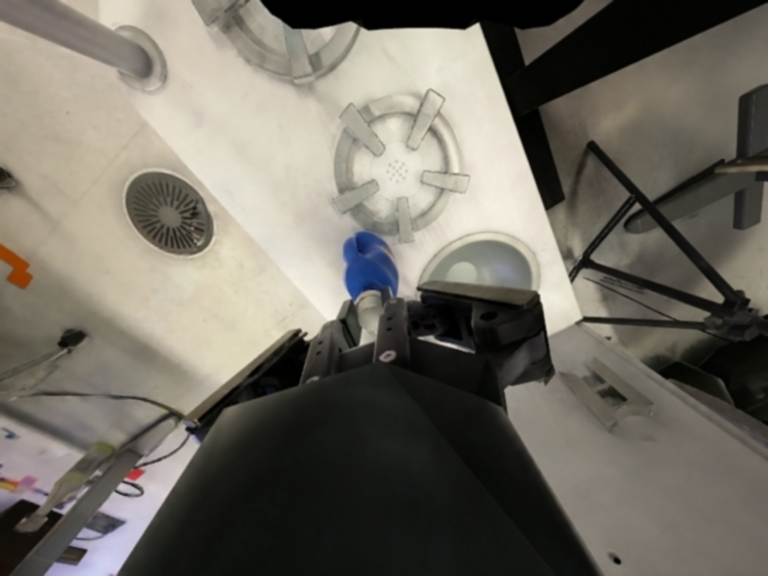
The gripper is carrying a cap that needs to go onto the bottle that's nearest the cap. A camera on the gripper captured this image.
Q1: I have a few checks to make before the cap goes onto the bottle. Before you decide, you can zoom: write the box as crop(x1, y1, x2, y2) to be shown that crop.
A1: crop(330, 240, 430, 340)
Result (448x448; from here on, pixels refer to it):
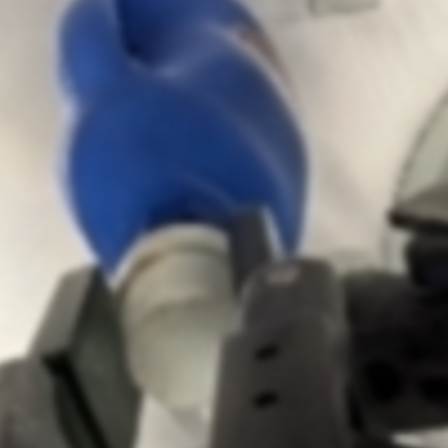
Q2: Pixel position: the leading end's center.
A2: [187, 290]
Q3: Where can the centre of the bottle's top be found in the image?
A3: [186, 264]
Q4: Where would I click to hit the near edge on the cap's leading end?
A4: [188, 222]
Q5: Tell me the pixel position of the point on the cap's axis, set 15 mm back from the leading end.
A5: [188, 329]
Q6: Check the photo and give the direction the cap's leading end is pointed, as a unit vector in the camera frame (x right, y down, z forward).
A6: [-0.05, -0.35, 0.94]
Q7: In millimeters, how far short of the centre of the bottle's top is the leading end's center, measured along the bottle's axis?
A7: 10.8 mm
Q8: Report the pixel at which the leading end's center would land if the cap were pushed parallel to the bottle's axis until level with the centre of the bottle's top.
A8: [187, 261]
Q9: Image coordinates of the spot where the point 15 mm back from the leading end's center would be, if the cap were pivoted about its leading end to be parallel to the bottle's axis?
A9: [187, 335]
